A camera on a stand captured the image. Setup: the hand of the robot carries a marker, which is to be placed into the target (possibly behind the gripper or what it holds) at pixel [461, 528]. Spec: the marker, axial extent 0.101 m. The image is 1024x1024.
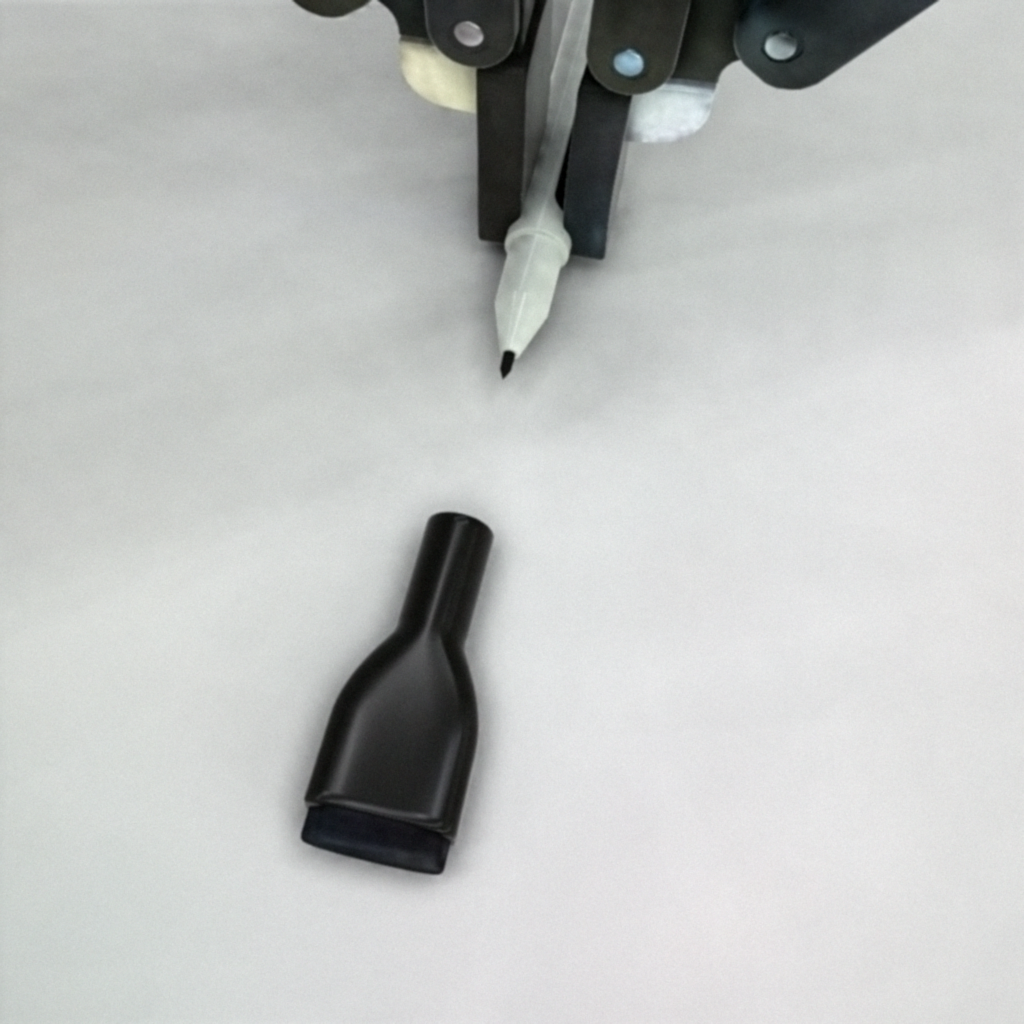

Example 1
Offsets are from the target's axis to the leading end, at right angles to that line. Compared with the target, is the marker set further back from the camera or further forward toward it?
Further forward
